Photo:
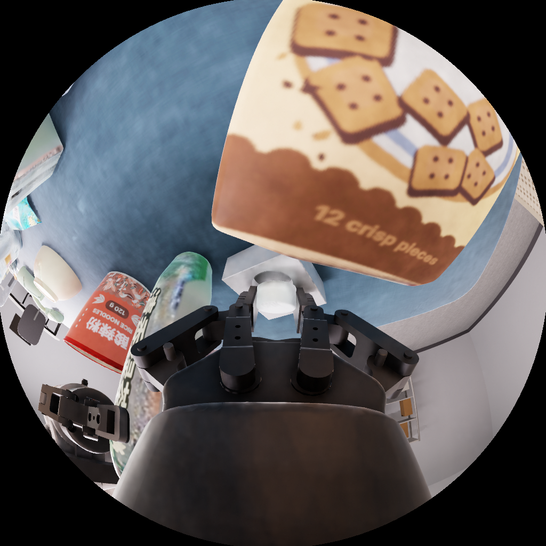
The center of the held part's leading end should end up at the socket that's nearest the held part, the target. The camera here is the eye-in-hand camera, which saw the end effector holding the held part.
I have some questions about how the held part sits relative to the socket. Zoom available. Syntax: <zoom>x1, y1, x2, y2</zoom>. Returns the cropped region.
<zoom>220, 240, 320, 340</zoom>
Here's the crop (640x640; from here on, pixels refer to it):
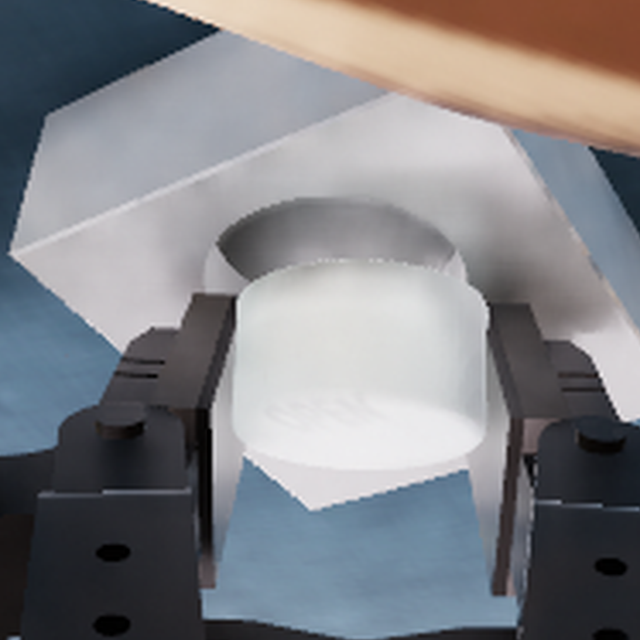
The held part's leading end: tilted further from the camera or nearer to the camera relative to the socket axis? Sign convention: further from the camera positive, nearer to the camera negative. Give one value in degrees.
-16
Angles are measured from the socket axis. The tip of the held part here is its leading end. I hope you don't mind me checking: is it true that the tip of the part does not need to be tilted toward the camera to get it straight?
Yes
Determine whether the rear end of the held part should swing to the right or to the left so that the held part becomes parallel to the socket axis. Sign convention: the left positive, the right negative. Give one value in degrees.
-1
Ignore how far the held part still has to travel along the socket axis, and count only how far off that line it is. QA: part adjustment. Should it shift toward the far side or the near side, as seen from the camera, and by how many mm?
Far side, 3.0 mm
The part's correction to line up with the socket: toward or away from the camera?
Away
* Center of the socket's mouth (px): [334, 286]
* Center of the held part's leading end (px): [362, 310]
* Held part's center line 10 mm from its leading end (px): [360, 387]
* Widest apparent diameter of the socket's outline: 262 px
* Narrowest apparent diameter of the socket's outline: 166 px
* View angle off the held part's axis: 68°
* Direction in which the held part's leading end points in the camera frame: [0.03, -0.89, 0.45]
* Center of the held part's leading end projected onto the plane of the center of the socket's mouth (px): [362, 271]
